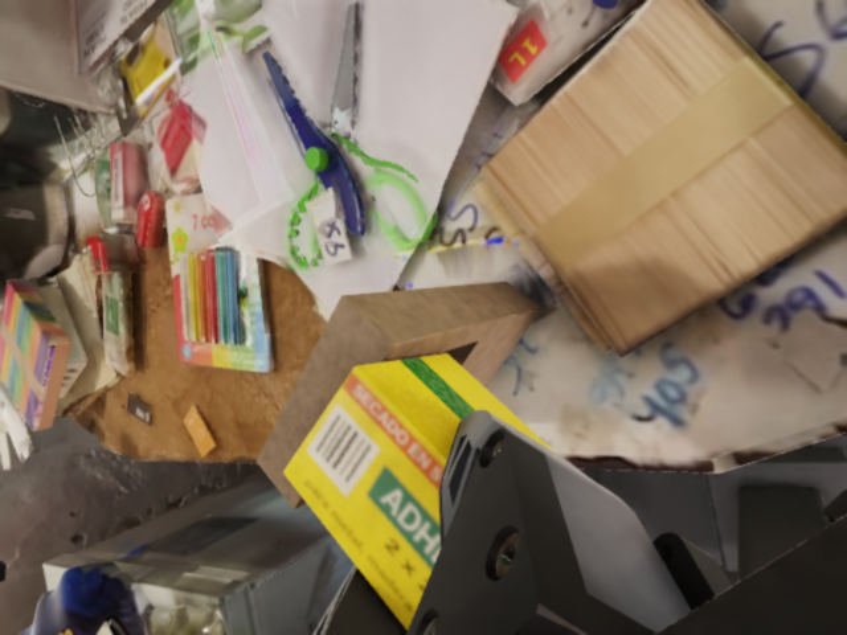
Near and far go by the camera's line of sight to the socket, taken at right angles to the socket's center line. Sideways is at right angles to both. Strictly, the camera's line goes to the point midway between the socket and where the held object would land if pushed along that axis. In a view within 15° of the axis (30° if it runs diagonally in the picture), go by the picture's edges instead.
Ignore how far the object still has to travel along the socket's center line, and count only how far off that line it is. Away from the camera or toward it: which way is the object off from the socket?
toward
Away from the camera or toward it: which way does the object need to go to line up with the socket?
away
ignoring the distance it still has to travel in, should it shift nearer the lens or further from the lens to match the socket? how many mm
further from the lens, 32 mm
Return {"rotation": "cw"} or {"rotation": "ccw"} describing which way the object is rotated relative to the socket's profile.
{"rotation": "cw"}
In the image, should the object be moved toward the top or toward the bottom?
Top
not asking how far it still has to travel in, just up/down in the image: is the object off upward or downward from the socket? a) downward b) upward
a
